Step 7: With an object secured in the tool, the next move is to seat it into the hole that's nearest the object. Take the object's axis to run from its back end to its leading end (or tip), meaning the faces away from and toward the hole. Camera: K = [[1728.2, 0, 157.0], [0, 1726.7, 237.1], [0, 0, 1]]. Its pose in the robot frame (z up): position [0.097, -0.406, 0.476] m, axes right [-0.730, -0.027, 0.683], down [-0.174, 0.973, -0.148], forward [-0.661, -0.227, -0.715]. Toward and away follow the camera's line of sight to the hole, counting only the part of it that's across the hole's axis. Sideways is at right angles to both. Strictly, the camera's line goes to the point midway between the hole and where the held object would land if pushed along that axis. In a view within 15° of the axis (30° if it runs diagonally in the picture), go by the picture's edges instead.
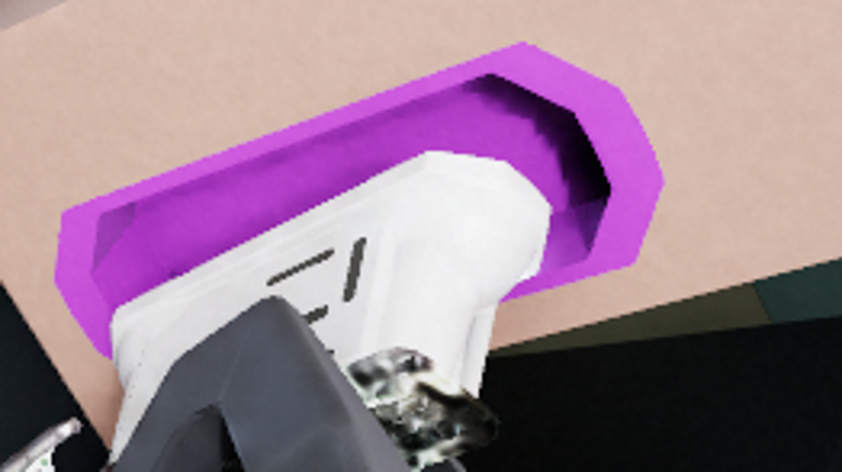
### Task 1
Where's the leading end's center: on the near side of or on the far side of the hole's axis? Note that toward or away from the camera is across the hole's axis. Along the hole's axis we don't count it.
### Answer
far side
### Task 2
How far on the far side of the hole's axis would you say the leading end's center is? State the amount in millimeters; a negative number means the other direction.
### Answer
3.0
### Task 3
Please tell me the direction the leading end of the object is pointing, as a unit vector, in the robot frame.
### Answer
[-0.46, -0.86, -0.20]
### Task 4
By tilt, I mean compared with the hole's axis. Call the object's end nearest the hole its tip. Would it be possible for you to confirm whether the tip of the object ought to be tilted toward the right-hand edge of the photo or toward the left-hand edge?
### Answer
It ought to be tilted toward the right-hand edge.
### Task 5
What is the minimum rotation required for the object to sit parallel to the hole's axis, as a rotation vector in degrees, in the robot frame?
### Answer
[4, 2, -17]
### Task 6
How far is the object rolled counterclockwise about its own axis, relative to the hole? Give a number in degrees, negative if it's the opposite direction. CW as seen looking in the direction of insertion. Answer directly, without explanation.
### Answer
9.7
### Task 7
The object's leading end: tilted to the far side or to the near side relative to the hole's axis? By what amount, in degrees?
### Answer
11.5 deg to the near side
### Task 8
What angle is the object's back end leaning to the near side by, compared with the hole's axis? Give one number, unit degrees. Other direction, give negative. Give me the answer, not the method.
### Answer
-11.5
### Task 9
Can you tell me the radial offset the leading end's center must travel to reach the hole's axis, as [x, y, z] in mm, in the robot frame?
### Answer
[1.6, -2.2, 1.7]
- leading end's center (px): [315, 281]
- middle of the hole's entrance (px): [329, 235]
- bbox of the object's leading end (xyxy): [117, 148, 547, 390]
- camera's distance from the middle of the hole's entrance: 18.5 cm
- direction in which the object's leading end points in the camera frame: [0.23, -0.73, 0.65]
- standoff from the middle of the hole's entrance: 4.2 mm
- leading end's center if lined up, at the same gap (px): [317, 256]
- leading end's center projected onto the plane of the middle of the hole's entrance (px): [327, 260]
